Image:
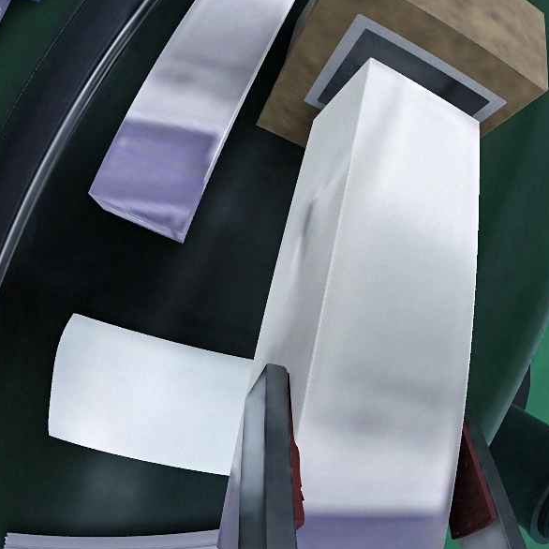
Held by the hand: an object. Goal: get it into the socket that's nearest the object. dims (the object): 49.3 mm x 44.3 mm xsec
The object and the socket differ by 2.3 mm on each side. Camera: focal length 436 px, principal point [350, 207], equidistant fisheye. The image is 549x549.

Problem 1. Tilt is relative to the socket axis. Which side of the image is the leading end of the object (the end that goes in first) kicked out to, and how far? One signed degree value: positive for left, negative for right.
6°

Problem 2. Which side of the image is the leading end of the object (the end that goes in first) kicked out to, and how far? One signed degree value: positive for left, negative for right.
6°

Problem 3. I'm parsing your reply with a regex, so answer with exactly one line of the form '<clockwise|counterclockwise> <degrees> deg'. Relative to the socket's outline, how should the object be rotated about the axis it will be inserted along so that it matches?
counterclockwise 5 deg

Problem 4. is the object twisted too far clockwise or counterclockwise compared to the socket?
clockwise

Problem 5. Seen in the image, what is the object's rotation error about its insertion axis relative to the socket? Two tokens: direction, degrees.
clockwise 5

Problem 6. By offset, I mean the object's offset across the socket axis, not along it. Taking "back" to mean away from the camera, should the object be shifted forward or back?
forward

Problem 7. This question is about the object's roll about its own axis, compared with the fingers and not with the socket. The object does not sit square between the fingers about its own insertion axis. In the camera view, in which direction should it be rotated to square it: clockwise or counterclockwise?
Counterclockwise
